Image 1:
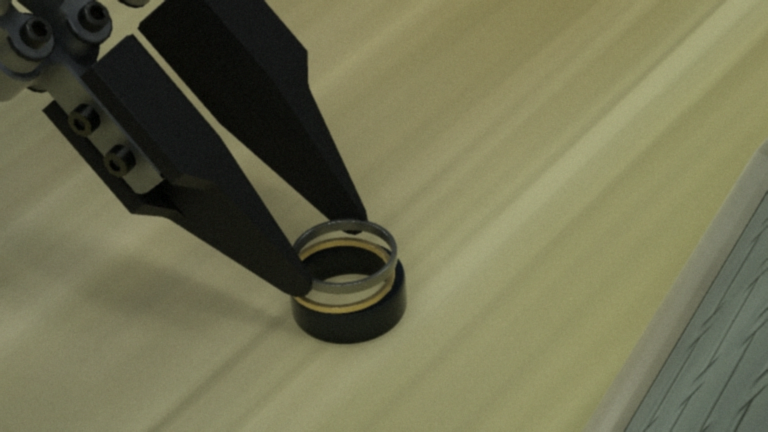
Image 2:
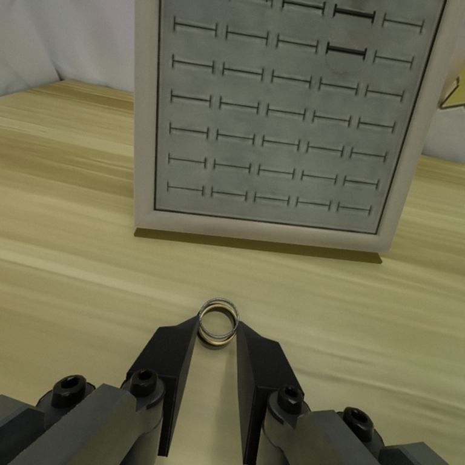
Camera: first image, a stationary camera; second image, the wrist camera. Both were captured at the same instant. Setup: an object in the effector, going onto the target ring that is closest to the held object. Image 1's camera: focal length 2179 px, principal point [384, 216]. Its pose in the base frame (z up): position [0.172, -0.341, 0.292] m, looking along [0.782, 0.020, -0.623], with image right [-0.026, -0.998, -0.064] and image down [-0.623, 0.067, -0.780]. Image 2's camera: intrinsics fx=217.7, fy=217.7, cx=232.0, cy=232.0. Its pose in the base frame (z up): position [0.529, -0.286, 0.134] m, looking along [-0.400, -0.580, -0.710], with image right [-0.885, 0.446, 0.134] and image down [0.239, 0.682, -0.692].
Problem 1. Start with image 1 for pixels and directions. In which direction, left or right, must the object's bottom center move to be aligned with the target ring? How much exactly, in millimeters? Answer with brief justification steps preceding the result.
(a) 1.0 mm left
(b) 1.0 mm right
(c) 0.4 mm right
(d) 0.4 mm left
Bottom at [344, 260], target ring at [340, 271]
Gap along the axis ≈ 2.8 mm
Pushed straight on, it lands at [345, 271]
Its miss has a component of 5.2 px right
Scale that way ≈ 5.09 px/mm
Offset = 5.2 / 5.09 = 1.0 mm
Answer: a
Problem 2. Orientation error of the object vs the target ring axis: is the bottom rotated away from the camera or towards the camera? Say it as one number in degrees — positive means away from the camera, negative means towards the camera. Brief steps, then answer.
If it were straight, the object would be seen about 50° from end-on
It's seen about 51° from end-on
Its top leans 51 - 50 = 1° away from the camera, so its bottom points towards the camera
Answer: -1
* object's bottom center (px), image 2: [218, 318]
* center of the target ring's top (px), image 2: [218, 322]
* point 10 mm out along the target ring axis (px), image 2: [220, 314]
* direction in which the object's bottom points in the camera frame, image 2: [-0.12, 0.68, 0.72]
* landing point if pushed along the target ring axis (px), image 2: [218, 320]
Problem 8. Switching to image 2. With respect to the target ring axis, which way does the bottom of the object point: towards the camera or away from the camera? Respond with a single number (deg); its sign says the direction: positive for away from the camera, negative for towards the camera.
1
